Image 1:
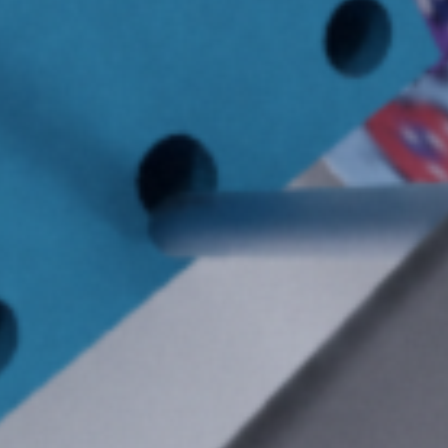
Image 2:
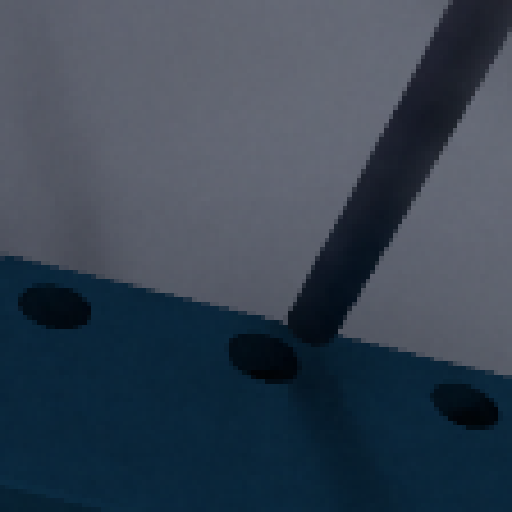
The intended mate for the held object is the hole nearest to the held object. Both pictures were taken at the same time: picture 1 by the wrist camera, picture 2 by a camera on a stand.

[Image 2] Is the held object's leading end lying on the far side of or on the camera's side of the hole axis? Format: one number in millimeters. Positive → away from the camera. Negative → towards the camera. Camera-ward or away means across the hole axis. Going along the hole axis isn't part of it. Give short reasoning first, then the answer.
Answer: Image 2: leading end at (311, 325), hole at (263, 357)
Image 1: leading end at (178, 225), hole at (177, 180)
Let g be the gap along the axis, d the offset away from image 2's camera, and s the offset to the right in image 2
s ≈ 4.0 mm
In image 2 it looks 5.1 mm out along the axis: 0.82 g + 0.57 d - 0.01 s = 5.1
In image 1 it looks 4.0 mm across the axis (down is positive): 0.71 d + 0.7 s = 4.0
Solving: g = 5.1 mm, d = 1.7 mm
Final answer: 1.7
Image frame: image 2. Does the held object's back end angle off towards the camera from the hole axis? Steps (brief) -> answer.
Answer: If it were straight, the held object would be seen about 57° from end-on
It's seen about 39° from end-on
Its back end leans 57 - 39 = 18° towards the camera, so its leading end points away from the camera
Final answer: Yes
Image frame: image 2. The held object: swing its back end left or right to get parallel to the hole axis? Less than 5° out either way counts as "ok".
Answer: Left
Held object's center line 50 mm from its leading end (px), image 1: (379, 204)
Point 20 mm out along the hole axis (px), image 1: (296, 220)
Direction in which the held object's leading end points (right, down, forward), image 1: [-0.48, 0.09, 0.88]
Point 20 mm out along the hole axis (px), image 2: (310, 210)
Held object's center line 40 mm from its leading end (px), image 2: (449, 87)
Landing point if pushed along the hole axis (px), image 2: (299, 360)
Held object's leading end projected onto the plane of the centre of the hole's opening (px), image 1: (149, 215)
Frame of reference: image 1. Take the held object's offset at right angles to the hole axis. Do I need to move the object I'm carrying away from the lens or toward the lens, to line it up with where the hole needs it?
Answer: I need to move it away from the lens.
